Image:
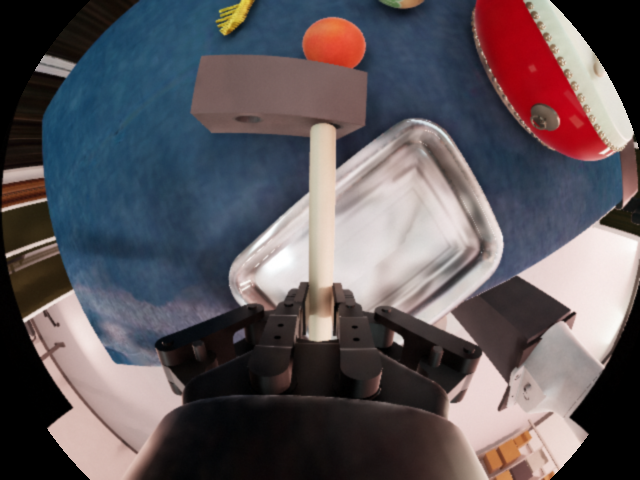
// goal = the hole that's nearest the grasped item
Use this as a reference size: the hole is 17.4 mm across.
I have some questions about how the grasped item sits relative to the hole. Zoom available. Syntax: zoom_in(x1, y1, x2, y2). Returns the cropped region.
zoom_in(260, 100, 380, 220)
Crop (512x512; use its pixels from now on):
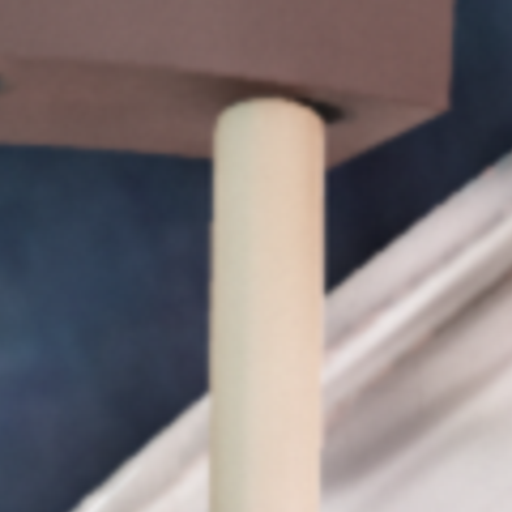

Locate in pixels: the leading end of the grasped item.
(269,109)

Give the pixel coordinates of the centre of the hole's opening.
(291,111)

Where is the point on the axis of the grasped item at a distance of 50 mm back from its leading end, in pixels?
(265,430)

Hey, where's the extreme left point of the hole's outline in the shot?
(237,108)

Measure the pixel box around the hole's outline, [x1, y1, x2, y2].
[238, 97, 345, 124]

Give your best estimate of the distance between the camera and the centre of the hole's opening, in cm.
16.5 cm

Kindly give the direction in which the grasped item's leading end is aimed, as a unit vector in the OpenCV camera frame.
[0.01, -0.99, -0.16]

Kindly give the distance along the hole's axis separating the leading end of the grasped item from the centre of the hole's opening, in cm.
0.2 cm

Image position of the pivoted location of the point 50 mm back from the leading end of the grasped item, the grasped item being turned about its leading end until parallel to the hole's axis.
(245,428)

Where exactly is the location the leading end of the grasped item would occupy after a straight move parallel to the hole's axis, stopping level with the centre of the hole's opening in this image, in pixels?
(270,95)

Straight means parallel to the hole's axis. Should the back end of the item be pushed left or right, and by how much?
Left, 3°

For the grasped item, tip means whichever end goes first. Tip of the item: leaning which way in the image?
Left

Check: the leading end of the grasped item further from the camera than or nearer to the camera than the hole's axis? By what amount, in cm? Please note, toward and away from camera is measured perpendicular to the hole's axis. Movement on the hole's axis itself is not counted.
Hard to tell from this view: somewhere between 1.6 cm nearer and 0.4 cm nearer. A closer look or another angle would help.

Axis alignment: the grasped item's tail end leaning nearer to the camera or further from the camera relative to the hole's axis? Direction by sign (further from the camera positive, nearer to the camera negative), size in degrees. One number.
-5

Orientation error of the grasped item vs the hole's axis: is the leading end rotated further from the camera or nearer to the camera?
Further

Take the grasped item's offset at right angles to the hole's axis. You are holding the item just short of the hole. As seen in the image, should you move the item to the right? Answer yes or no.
Yes

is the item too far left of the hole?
yes
